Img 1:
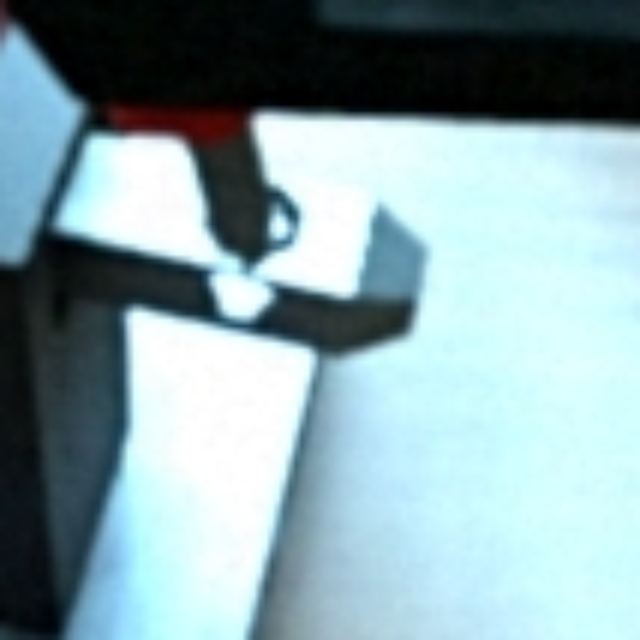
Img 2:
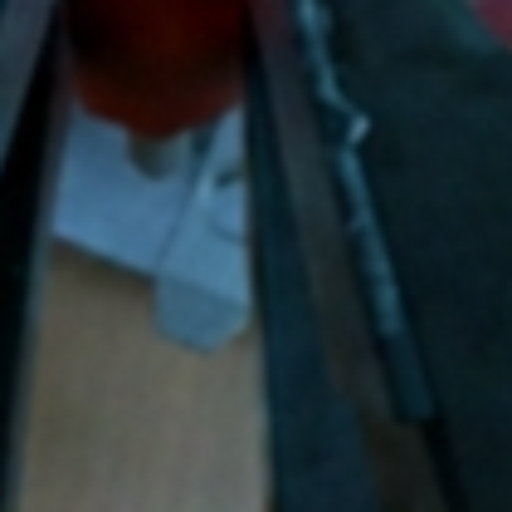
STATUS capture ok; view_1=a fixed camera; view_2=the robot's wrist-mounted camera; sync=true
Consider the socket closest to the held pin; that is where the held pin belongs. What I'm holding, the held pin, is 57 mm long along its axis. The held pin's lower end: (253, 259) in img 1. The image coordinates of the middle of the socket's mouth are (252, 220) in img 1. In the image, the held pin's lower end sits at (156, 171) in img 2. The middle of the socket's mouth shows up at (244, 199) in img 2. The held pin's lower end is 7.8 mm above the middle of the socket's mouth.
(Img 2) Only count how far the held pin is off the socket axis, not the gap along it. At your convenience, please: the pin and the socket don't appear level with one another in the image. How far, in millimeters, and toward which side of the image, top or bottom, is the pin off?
Toward the top, 1.6 mm
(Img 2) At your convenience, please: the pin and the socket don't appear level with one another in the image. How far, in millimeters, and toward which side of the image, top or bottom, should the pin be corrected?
Toward the bottom, 1.6 mm
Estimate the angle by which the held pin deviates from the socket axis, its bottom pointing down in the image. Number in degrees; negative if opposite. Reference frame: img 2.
+11
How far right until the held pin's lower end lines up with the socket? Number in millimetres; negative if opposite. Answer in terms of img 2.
+8.7
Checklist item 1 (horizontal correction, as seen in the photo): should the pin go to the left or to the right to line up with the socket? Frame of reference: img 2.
Right
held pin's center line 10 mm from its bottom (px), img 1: (235, 192)
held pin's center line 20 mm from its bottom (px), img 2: (157, 88)
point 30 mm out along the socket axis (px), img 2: (262, 143)
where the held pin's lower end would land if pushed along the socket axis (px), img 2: (157, 184)
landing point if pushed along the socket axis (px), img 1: (250, 308)
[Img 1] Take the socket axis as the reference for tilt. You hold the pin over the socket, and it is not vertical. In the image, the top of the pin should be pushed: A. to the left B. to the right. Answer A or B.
B
